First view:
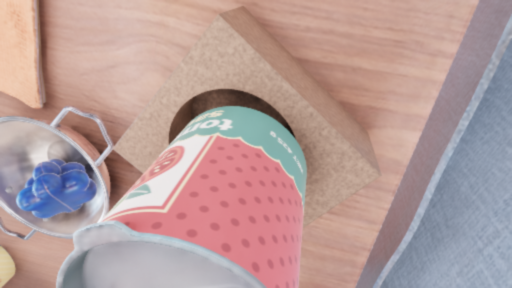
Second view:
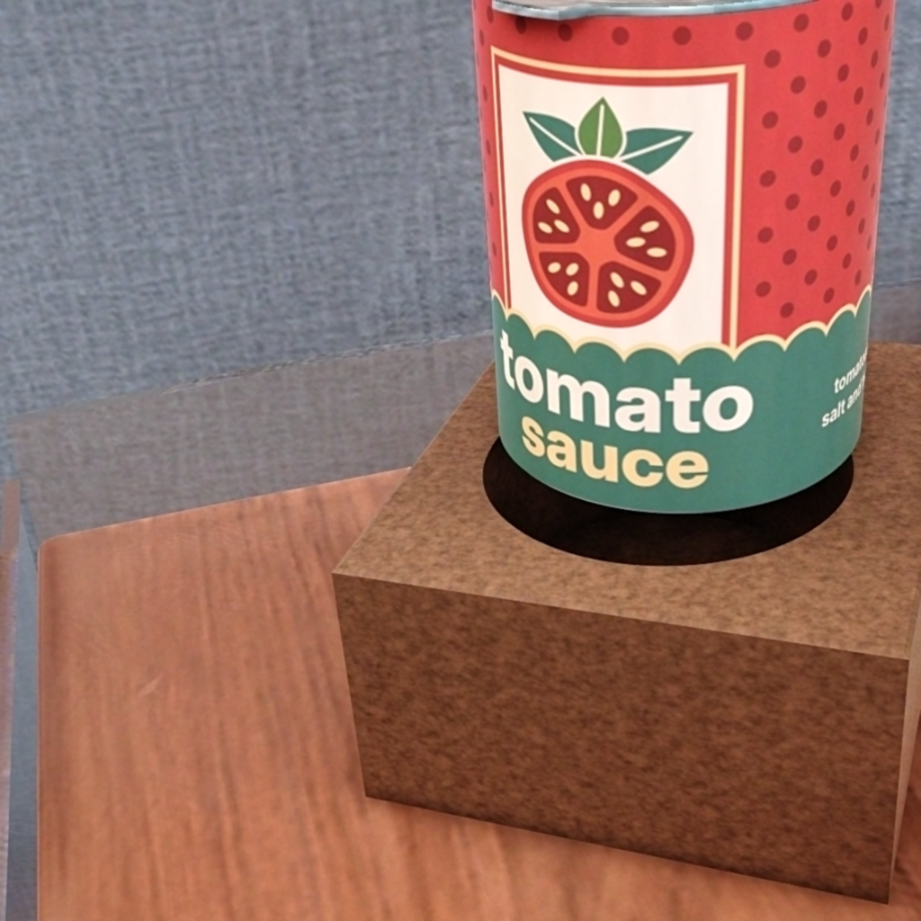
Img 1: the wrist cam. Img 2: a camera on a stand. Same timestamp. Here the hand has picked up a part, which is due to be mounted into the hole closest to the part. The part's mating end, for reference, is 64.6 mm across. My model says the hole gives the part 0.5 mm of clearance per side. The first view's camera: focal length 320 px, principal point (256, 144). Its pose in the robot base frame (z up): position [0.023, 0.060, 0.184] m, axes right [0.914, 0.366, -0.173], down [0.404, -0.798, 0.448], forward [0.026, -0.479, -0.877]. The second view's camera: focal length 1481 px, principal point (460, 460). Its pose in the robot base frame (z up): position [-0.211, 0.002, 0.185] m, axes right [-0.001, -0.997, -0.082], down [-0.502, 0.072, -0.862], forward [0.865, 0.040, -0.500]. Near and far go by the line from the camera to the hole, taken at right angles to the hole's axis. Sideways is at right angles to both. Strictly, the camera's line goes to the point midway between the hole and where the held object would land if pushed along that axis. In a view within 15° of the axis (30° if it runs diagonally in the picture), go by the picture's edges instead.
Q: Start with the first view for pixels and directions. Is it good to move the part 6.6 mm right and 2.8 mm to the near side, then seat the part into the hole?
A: No. That move goes the wrong way. Shift the part 6.6 mm left and 2.8 mm to the near side. Then slide it straight in.
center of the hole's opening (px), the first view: (231, 153)
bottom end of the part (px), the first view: (239, 167)
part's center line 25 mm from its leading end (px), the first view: (226, 199)
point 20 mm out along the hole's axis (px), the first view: (220, 174)
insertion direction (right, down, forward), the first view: [0.17, -0.45, 0.88]
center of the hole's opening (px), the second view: (664, 461)
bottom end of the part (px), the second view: (676, 420)
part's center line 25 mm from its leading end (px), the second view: (677, 293)
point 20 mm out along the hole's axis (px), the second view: (662, 361)
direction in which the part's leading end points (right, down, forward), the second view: [0.07, 0.86, 0.50]
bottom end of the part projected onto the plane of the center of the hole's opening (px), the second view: (676, 442)
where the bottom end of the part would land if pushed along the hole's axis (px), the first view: (241, 163)
